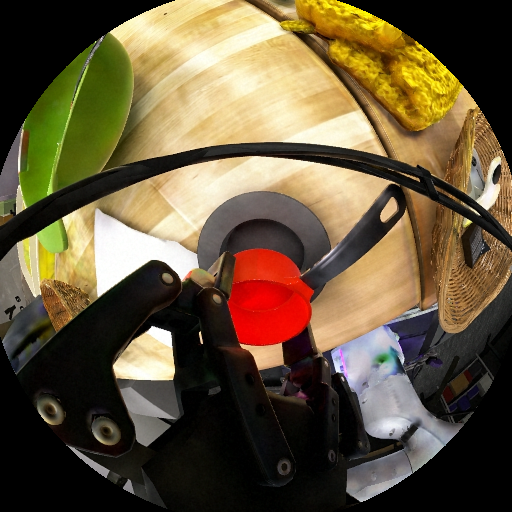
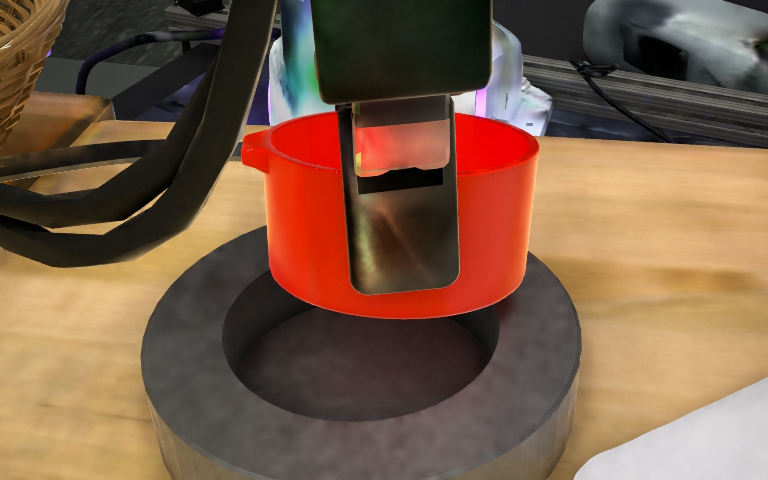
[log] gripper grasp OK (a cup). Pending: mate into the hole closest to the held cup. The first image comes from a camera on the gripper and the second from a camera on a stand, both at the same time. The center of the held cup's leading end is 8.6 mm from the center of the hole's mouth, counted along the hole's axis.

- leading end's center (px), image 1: (259, 284)
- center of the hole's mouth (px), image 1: (261, 263)
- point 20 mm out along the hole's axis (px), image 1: (257, 275)
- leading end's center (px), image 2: (397, 268)
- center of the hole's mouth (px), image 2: (360, 322)
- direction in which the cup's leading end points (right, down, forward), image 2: [-0.02, 0.94, 0.34]
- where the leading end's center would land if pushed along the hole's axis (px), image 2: (397, 297)
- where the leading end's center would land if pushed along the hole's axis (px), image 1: (260, 278)

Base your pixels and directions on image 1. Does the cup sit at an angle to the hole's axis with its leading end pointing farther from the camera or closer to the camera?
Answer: closer

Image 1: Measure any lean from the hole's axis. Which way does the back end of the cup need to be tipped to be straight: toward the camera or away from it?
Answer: The back end needs to be tipped toward the camera.

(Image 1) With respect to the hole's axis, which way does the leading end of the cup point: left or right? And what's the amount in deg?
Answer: left, 10°

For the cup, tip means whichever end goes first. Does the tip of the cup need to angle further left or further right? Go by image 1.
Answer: Further right

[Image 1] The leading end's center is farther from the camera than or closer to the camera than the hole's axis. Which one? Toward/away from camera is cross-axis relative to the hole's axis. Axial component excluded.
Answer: farther

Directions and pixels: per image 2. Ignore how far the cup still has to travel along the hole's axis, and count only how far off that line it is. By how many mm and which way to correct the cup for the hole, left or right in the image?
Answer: 9 mm left

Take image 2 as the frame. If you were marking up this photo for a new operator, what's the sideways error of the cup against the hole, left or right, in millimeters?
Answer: Right, 9 mm
